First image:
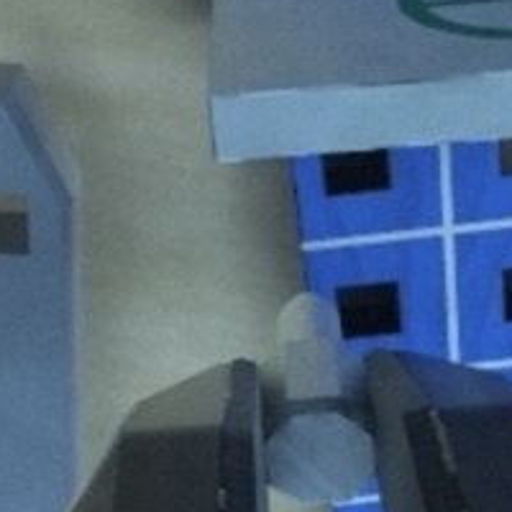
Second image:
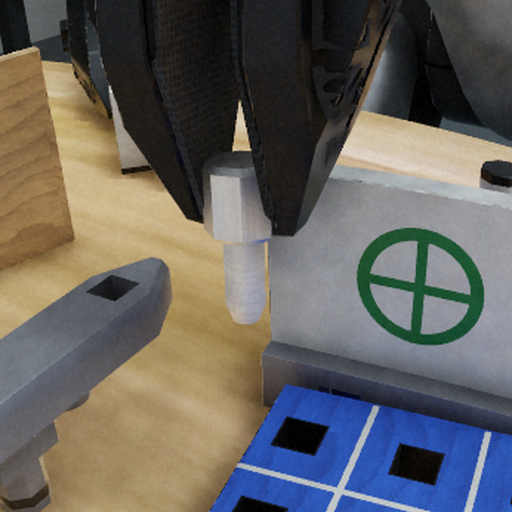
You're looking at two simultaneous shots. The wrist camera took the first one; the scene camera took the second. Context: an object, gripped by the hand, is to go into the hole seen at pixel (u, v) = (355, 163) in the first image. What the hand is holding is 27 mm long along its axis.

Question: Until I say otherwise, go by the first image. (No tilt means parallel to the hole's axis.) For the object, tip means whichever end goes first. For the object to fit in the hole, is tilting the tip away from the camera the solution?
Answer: No
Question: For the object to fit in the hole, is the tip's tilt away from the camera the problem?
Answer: Yes
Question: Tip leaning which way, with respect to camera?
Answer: Away from the camera.
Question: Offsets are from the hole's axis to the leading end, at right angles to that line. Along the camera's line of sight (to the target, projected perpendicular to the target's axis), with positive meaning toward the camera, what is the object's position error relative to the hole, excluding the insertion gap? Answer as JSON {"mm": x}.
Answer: {"mm": -3}
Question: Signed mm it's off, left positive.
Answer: 8 mm
